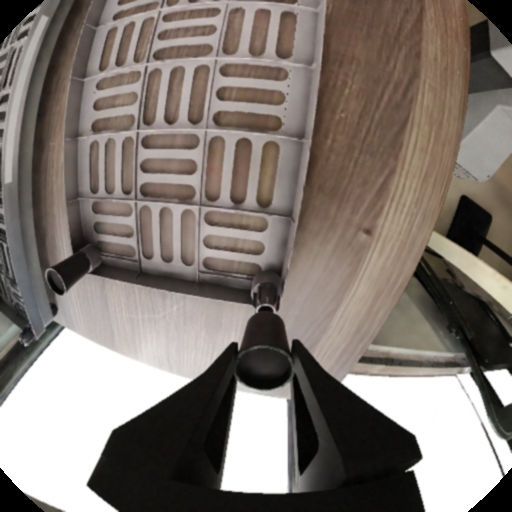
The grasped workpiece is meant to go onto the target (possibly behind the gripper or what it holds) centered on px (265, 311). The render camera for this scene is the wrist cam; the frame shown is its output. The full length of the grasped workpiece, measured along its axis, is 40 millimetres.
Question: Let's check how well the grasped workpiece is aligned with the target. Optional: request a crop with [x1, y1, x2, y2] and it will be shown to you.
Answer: [190, 280, 340, 430]
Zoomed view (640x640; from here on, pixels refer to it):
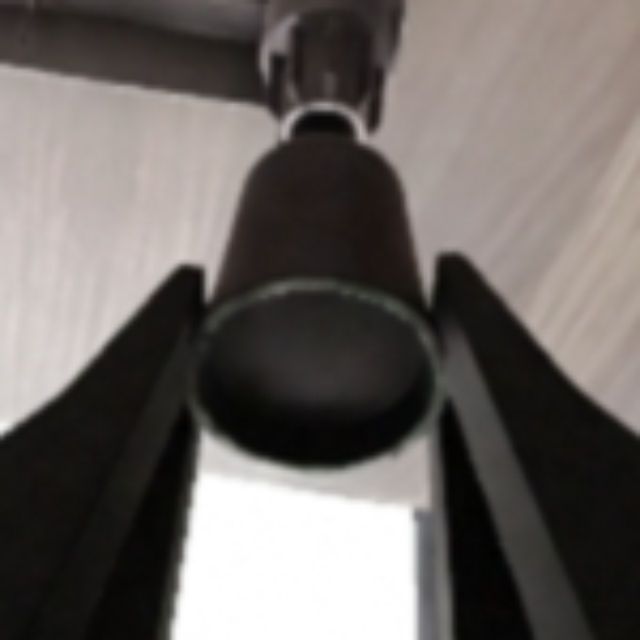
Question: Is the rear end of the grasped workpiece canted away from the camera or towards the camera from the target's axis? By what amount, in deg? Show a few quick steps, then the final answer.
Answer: If it were straight, the grasped workpiece would be seen about 42° from end-on
It's seen about 29° from end-on
Its rear end leans 42 - 29 = 13° towards the camera, so its leading end points away from the camera
Answer: 13° towards
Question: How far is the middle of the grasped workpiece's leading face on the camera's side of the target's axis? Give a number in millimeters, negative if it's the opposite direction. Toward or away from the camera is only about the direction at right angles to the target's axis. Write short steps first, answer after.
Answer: Leading end at (322, 201), target at (322, 136)
Gap along the axis ≈ 24.9 mm
Pushed straight on, it lands at (326, 97)
Its miss has a component of 38.8 px towards the camera
Scale that way ≈ 4.92 px/mm
Offset = 38.8 / 4.92 = 7.9 mm
Answer: 7.9
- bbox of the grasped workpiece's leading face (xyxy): [241, 129, 404, 268]
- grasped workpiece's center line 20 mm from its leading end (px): (319, 281)
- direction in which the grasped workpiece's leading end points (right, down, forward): [0.06, -0.20, 0.98]
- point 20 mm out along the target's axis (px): (319, 219)
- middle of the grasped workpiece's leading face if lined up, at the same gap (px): (318, 241)
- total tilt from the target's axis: 13°
